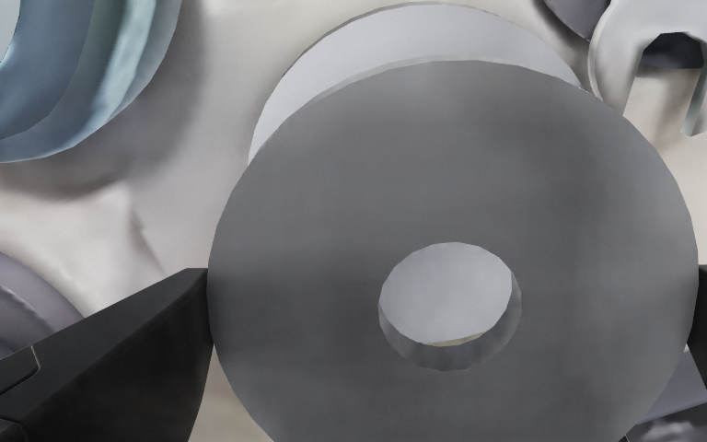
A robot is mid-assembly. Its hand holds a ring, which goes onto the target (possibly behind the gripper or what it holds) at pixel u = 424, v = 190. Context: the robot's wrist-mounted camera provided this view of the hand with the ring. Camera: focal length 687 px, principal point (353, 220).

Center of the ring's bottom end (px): (444, 287)
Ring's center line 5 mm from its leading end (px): (447, 301)
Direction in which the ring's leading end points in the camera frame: [0.02, -0.34, 0.94]
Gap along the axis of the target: 36 mm
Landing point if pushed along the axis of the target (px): (425, 207)

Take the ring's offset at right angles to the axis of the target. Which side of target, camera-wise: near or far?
Far.

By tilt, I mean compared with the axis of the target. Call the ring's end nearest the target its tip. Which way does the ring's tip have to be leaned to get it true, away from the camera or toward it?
Toward

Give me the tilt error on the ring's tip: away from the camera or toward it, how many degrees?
Away from the camera, 3°
